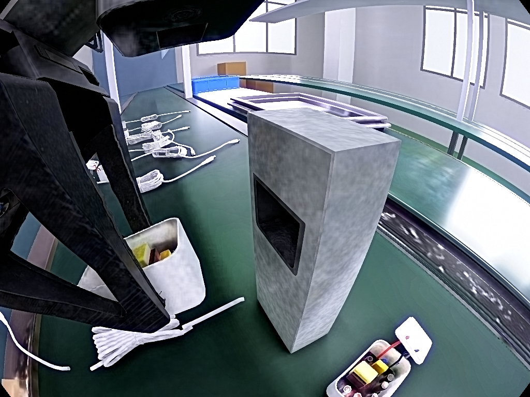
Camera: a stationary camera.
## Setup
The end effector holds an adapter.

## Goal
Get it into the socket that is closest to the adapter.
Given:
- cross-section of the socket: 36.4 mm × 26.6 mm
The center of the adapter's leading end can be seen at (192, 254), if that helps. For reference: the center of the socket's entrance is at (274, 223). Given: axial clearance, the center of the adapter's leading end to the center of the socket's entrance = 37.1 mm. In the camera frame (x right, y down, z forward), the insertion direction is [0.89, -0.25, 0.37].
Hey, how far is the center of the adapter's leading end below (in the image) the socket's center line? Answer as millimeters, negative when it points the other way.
+1.8
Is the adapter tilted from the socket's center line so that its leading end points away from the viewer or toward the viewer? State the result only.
Toward
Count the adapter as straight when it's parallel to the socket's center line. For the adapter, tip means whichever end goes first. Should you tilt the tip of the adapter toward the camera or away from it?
away
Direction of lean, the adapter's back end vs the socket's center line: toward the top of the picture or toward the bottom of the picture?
Down
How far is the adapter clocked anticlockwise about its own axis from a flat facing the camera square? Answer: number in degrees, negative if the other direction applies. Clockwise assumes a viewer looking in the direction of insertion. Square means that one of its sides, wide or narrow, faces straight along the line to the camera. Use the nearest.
-30
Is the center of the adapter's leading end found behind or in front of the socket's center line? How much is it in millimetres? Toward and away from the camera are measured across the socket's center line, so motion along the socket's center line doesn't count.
Behind, 0.8 mm
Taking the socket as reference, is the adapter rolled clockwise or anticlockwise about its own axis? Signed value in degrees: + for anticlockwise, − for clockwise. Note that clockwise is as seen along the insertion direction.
+14
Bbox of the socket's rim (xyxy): [256, 179, 299, 271]
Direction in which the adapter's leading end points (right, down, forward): [0.89, -0.39, 0.24]
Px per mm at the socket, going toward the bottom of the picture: 2.3
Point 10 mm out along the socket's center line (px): (253, 230)
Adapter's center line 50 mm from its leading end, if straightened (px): (85, 283)
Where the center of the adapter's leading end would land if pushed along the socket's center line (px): (275, 227)
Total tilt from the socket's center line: 11°
